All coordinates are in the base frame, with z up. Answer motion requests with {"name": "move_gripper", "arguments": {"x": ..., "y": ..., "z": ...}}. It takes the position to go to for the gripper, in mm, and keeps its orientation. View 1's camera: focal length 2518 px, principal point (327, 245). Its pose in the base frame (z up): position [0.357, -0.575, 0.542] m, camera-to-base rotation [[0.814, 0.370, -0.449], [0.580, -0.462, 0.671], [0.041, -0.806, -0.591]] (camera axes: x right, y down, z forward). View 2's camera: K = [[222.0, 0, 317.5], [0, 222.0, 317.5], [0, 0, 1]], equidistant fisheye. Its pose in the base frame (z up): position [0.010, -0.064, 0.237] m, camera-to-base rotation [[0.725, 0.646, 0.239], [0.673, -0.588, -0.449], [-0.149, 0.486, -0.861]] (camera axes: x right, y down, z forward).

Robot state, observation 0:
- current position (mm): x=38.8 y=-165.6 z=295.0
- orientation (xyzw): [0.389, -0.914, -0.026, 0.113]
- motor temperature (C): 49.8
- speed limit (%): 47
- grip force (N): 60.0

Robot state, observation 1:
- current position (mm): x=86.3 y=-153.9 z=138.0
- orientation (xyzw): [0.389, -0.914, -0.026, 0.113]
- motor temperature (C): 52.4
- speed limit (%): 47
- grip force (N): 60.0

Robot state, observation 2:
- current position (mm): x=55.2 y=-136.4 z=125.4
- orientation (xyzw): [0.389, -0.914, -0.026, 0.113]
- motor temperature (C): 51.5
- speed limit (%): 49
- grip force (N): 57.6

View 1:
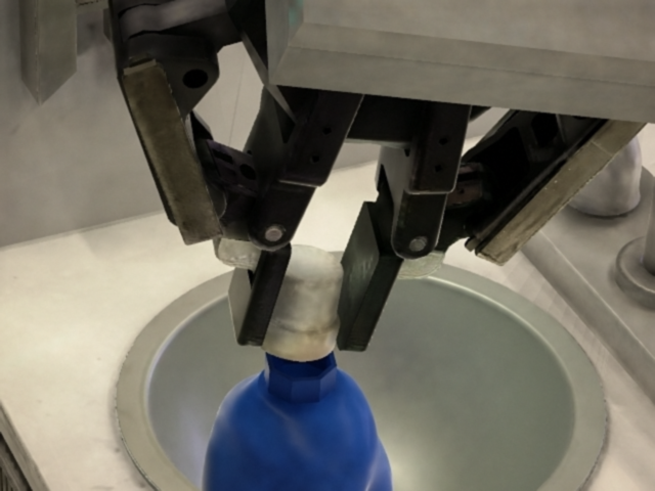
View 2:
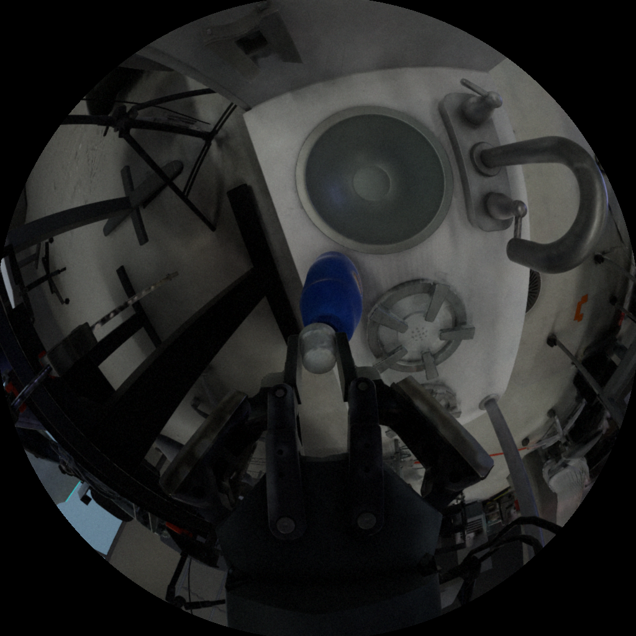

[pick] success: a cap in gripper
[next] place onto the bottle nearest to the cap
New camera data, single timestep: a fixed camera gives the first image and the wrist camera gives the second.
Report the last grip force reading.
57.6 N
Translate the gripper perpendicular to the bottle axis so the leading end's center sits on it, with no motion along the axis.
{"name": "move_gripper", "arguments": {"x": 57.8, "y": -134.6, "z": 125.4}}
